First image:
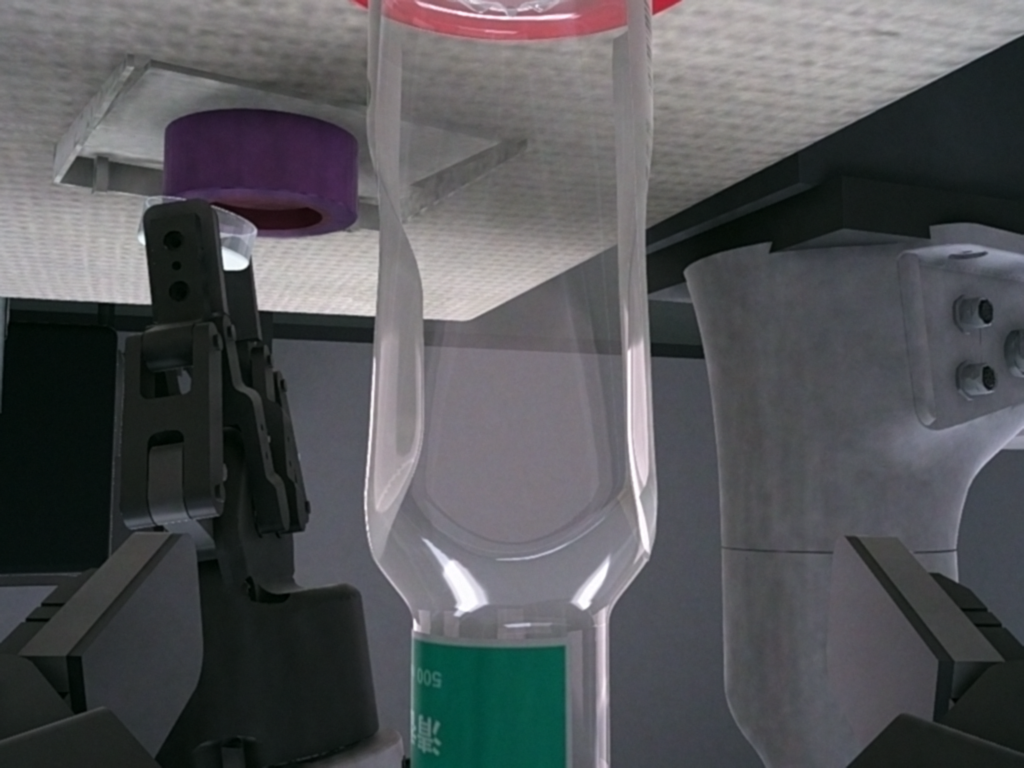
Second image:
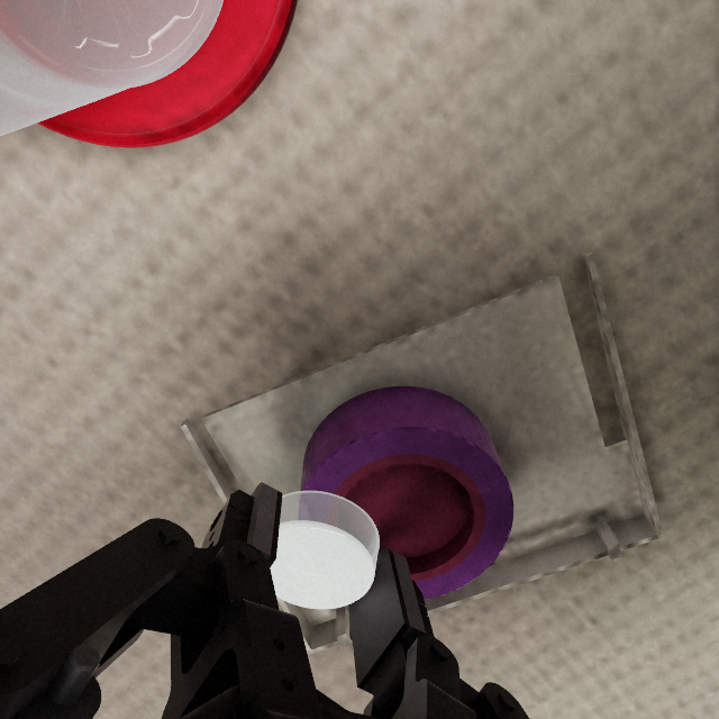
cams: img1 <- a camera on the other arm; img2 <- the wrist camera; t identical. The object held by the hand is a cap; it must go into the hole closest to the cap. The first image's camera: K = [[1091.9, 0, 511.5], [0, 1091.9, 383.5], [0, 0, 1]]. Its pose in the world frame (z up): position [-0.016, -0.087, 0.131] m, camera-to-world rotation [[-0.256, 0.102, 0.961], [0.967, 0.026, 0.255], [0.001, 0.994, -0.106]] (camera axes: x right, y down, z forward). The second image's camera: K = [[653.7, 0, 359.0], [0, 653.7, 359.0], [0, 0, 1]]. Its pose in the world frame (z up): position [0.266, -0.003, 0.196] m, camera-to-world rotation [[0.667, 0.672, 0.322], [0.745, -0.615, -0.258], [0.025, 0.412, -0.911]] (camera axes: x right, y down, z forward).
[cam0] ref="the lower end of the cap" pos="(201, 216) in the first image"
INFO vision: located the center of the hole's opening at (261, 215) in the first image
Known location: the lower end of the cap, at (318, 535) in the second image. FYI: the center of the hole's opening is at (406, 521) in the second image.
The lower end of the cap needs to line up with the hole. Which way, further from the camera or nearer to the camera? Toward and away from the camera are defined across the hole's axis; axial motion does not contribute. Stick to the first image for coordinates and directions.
further
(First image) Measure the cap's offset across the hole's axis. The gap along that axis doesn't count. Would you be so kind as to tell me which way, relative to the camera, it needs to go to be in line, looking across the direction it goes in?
Away from the camera
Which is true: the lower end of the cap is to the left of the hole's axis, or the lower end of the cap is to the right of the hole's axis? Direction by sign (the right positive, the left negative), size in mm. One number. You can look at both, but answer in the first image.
-20.1
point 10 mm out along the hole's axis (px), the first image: (261, 242)
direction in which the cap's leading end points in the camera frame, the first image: [0.19, -0.97, 0.15]
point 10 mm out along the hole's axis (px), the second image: (409, 542)
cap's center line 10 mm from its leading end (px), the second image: (312, 561)
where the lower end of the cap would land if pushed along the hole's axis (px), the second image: (319, 521)
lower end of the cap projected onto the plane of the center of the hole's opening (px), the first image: (202, 197)
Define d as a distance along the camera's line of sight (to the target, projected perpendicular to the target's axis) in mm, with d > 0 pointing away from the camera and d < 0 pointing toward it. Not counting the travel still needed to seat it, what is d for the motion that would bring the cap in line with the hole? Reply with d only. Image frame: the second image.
1.4
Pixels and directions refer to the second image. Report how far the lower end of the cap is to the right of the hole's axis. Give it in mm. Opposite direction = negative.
-27.4
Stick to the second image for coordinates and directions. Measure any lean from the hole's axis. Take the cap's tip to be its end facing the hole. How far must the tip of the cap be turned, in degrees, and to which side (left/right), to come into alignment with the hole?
9 degrees, left
